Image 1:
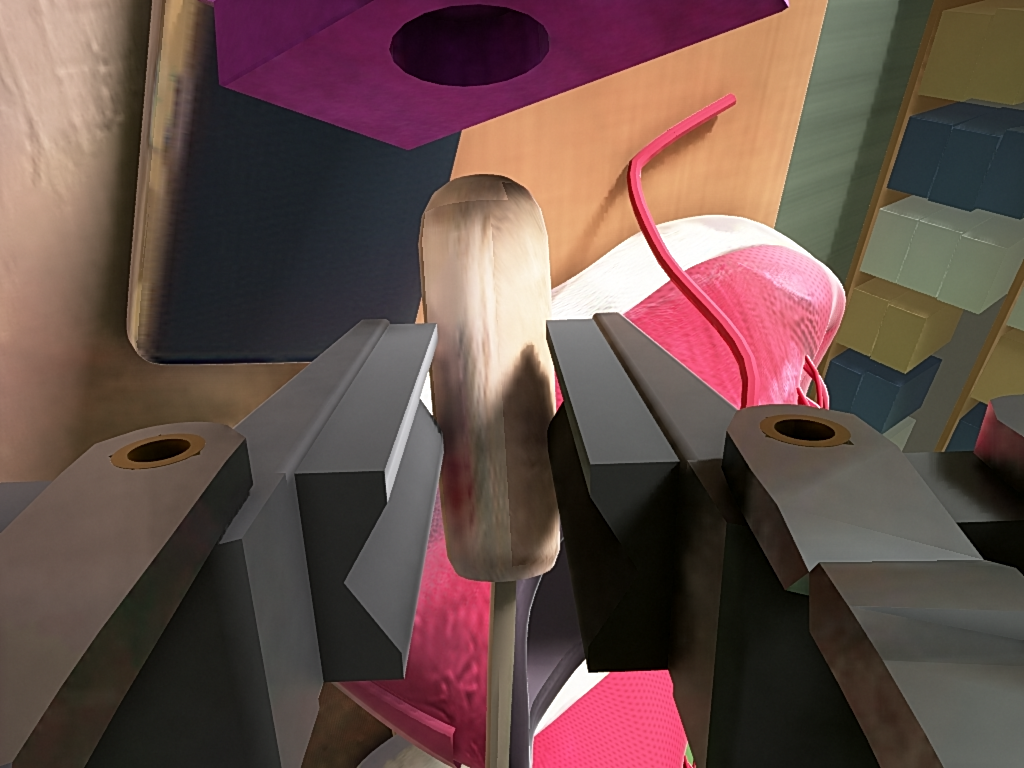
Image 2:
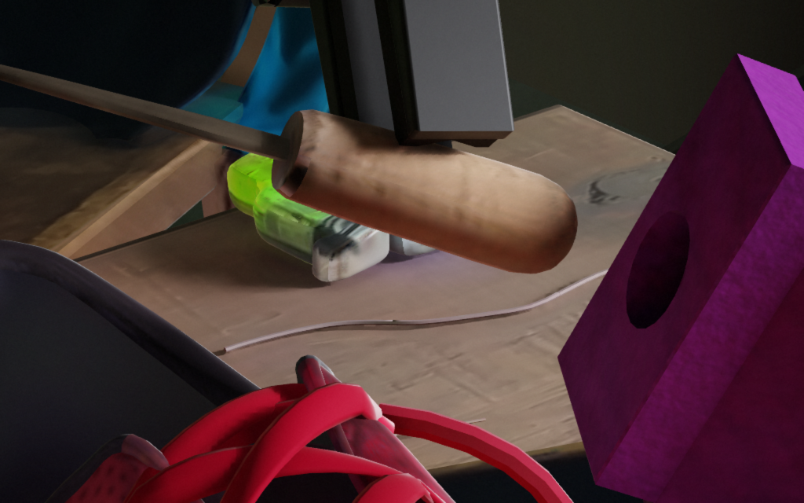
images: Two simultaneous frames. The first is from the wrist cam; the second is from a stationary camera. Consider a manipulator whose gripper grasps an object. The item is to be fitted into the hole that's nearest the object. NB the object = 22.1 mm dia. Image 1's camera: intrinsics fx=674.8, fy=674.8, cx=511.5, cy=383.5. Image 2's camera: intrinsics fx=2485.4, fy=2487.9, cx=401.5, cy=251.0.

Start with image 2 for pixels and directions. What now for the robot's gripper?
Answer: It's lined up and straight, so guide it straight in.
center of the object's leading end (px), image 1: (479, 179)
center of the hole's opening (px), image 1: (470, 50)
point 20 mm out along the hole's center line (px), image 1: (478, 164)
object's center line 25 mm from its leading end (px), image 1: (488, 324)
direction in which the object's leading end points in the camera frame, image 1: [-0.06, -1.00, -0.03]
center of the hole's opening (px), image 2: (657, 269)
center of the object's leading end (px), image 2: (568, 236)
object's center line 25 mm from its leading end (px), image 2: (466, 205)
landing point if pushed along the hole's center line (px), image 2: (657, 267)
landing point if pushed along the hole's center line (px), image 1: (470, 48)

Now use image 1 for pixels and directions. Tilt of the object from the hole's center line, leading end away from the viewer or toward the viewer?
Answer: toward
